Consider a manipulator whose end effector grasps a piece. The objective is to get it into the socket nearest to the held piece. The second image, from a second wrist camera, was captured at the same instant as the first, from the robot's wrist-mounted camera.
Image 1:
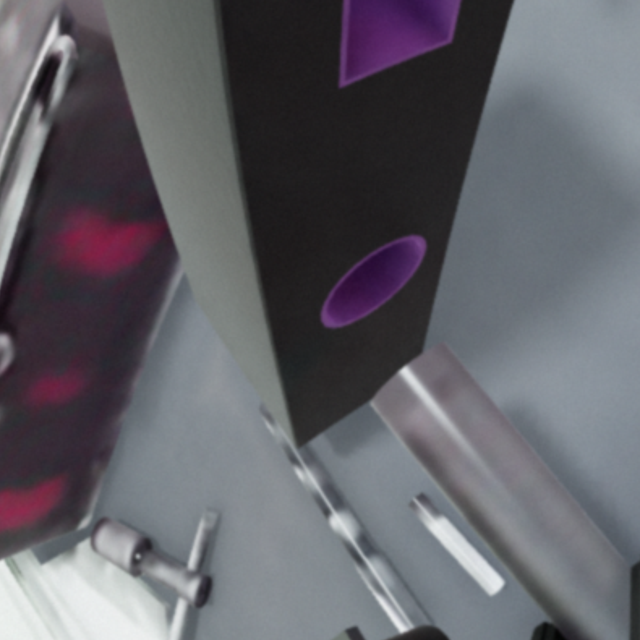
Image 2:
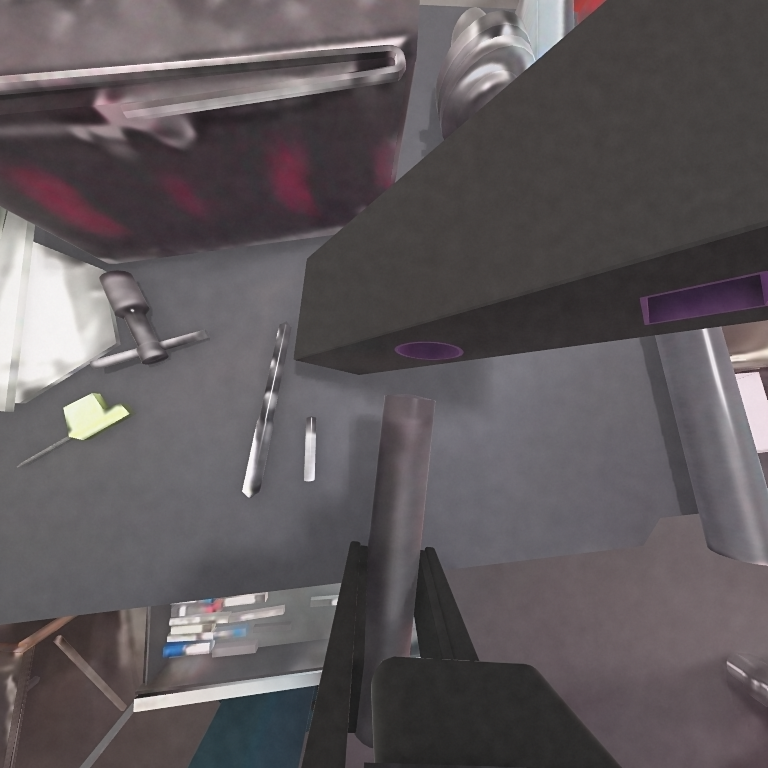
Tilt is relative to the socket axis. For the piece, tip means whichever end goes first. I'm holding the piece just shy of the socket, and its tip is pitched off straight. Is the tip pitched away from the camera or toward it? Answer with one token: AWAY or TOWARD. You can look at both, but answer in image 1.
TOWARD

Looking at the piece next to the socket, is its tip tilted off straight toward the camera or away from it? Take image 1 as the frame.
Its tip is tilted off toward the camera.

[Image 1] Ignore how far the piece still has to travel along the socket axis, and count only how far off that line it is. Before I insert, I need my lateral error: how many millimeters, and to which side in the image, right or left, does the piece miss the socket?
6.3 mm, left

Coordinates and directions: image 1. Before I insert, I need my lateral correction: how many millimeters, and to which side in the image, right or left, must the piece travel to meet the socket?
6.3 mm, right

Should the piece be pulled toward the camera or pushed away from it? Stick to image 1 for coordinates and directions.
pulled

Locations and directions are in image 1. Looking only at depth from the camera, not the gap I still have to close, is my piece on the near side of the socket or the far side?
It's on the far side.
